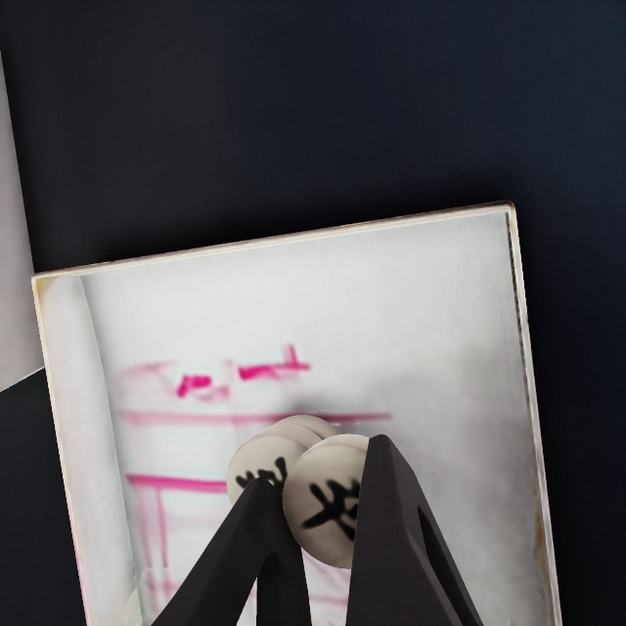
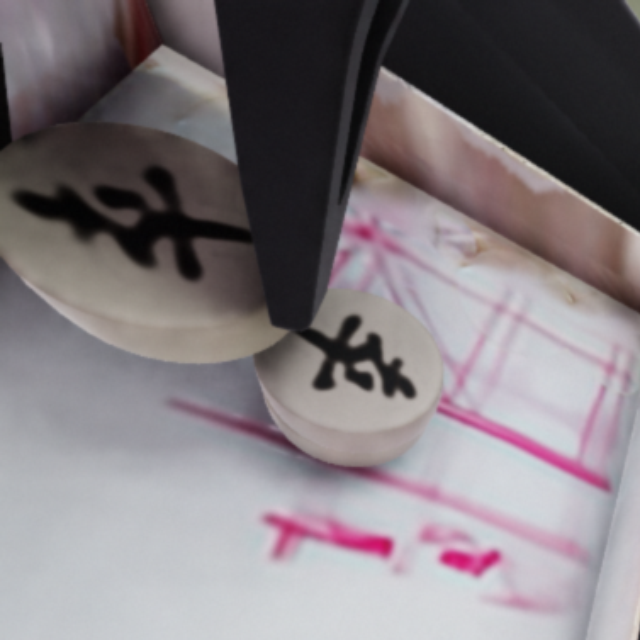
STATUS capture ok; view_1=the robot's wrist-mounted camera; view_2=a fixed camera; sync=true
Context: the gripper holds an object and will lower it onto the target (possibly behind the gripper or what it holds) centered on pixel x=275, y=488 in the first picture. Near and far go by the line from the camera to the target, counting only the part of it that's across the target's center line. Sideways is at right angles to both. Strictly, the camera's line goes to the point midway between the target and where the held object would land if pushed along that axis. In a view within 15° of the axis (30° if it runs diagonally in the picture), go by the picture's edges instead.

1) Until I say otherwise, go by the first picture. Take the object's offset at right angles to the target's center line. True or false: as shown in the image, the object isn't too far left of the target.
True

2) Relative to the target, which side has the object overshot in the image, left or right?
Right

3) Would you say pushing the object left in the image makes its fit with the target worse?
No

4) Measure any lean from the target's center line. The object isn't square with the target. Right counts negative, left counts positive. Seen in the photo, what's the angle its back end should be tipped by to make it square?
-1.5°

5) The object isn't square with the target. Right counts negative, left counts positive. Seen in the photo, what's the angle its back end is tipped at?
1.5°

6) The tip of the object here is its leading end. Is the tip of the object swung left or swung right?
It's swung right.

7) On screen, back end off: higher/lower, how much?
Higher, 3.4°

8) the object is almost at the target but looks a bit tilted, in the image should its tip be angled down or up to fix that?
its tip should be angled up.

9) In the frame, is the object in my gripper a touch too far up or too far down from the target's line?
up

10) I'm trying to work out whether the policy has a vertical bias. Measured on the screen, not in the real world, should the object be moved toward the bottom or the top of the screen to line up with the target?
Bottom
